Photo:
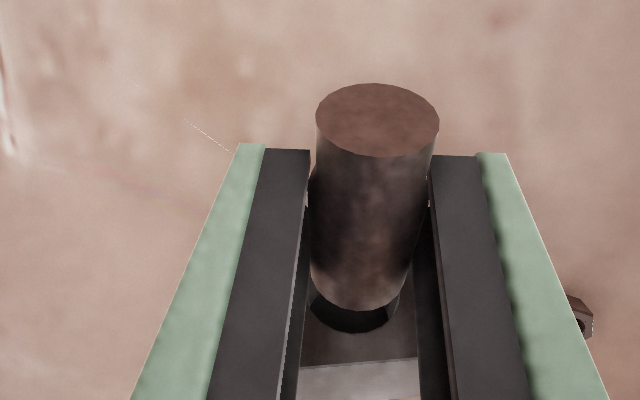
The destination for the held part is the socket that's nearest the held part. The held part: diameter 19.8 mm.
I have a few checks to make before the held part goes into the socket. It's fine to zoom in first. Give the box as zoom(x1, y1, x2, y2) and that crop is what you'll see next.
zoom(130, 50, 480, 400)
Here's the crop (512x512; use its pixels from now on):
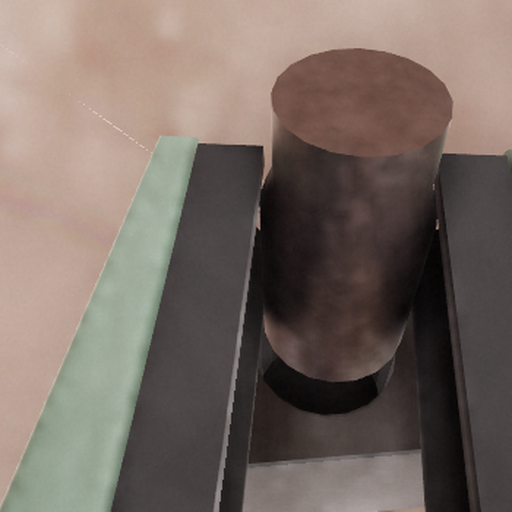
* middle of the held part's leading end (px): (332, 317)
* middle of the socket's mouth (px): (324, 346)
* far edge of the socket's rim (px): (332, 289)
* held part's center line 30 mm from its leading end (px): (352, 160)
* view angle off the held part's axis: 33°
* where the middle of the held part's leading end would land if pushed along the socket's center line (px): (326, 364)
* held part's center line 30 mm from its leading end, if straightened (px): (353, 163)
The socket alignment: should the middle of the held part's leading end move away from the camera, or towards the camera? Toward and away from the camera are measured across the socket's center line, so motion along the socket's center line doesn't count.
away
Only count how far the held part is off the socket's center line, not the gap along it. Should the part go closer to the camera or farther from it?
Farther
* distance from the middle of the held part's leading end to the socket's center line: 3.3 mm
